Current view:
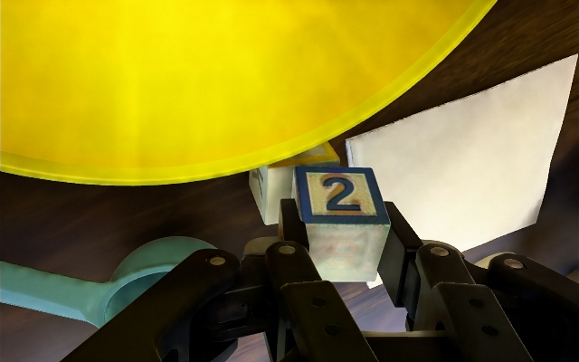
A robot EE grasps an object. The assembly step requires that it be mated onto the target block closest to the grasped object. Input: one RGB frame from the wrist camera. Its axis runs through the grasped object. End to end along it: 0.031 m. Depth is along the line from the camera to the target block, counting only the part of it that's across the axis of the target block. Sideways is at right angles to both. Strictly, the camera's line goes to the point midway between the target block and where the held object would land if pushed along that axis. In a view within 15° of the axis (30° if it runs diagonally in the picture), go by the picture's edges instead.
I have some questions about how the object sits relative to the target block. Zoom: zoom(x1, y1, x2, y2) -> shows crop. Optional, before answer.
zoom(220, 100, 400, 280)
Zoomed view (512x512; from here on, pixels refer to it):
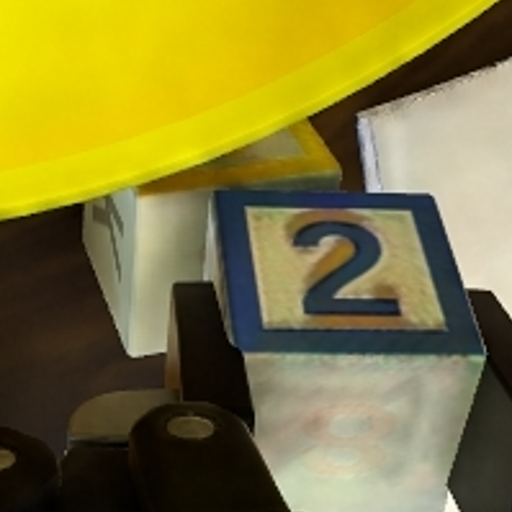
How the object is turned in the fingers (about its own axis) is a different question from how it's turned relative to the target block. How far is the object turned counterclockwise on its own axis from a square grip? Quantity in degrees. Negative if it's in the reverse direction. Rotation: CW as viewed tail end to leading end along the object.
1
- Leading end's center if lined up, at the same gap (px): (248, 294)
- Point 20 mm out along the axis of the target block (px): (285, 364)
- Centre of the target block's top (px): (234, 267)
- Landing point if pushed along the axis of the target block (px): (294, 246)
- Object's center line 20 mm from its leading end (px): (330, 379)
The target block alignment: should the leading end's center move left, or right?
Left
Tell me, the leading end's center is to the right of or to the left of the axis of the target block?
Right
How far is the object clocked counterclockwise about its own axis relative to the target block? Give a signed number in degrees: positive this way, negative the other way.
1
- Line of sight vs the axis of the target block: 45°
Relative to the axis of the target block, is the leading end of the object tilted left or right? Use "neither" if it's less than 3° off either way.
Right
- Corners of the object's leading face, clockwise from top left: (209, 185), (436, 188), (399, 351), (196, 350)
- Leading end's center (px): (310, 273)
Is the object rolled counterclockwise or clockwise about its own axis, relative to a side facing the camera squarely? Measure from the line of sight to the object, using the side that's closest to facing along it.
Clockwise
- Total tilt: 15°
